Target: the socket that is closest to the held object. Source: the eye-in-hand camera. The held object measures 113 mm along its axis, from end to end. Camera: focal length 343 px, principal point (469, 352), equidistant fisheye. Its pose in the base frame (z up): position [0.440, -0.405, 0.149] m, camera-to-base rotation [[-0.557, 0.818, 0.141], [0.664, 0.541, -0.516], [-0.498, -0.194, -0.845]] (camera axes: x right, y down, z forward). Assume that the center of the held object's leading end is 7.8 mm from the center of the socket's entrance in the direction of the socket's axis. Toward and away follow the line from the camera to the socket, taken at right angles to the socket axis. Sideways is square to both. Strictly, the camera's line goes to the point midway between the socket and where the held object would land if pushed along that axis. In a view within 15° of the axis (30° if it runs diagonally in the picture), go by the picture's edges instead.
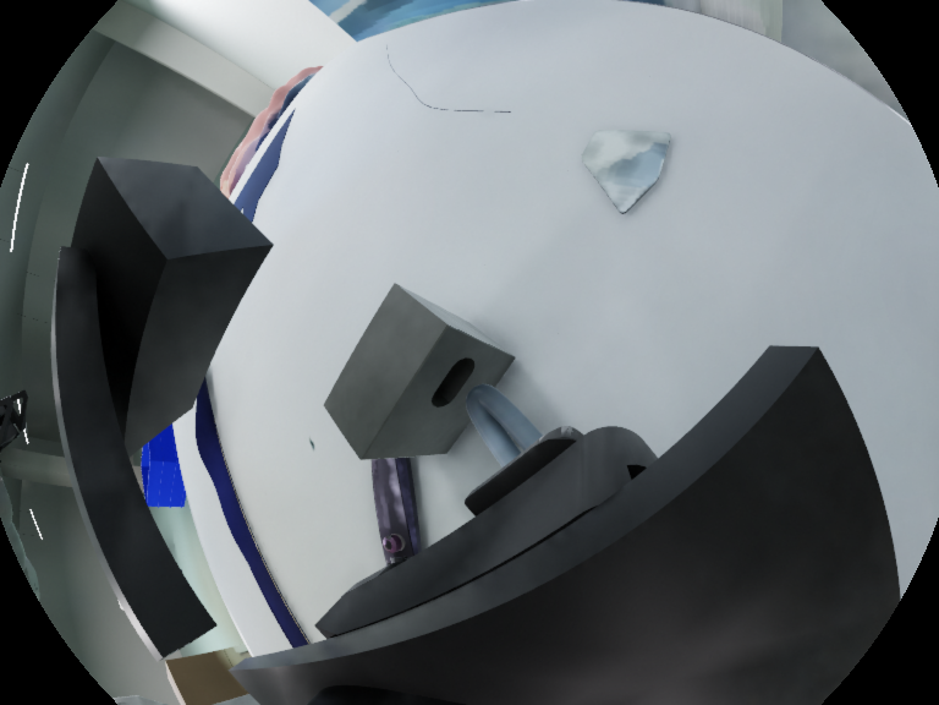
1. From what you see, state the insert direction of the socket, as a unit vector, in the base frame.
[0.00, -1.00, 0.00]
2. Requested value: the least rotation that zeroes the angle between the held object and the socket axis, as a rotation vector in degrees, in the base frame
[6, 0, 12]
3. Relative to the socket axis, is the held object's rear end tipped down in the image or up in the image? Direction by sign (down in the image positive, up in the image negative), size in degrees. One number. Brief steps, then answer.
Leading end at (472, 388)
20 mm back along its center line: (504, 429)
If it were straight, that would be at (509, 421)
The difference has a component of 9.3 px down in the image
At about 2.73 px/mm, that's 9.3 / 2.73 = 3.4 mm
Its rear end leans asin(3.4 / 20) = 10° that way, so its leading end points up in the image
=> 10
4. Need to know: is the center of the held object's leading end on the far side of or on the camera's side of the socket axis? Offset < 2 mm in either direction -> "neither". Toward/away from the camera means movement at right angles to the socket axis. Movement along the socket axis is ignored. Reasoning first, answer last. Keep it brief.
Leading end at (472, 388), socket at (453, 383)
Gap along the axis ≈ 7.8 mm
Pushed straight in, it lands at (459, 377)
Its miss has a component of 0.3 px away from the camera
Scale that way ≈ 1.25 px/mm
Offset = 0.3 / 1.25 = 0.2 mm
=> neither
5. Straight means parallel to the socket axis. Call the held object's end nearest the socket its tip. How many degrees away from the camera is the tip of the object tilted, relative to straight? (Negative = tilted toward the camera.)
-9°
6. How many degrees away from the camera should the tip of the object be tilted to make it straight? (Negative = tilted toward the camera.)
9°
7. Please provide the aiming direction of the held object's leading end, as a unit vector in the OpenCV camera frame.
[-0.59, -0.72, 0.38]
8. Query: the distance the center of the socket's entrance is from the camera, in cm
13.6 cm
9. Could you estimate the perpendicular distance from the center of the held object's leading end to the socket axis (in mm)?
3.4
